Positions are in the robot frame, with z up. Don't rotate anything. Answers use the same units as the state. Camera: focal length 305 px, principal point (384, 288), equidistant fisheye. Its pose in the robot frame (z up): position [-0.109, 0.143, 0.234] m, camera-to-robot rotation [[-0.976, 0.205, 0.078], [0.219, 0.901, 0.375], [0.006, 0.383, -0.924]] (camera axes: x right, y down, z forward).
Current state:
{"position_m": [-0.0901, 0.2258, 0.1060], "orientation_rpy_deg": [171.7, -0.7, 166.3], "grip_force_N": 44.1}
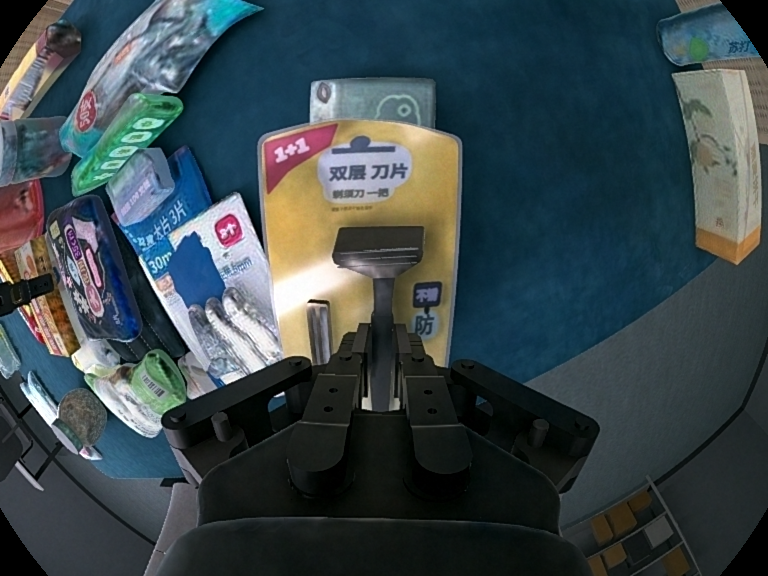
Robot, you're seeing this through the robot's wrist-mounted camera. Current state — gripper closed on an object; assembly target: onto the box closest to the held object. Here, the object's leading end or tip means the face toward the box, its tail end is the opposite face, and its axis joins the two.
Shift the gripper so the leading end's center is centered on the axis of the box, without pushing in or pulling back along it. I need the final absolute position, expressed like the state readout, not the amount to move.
[-0.0880, 0.2341, 0.1060]

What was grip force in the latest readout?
44.1 N

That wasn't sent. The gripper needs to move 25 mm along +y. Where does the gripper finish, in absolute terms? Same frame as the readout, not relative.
[-0.0901, 0.2508, 0.1060]
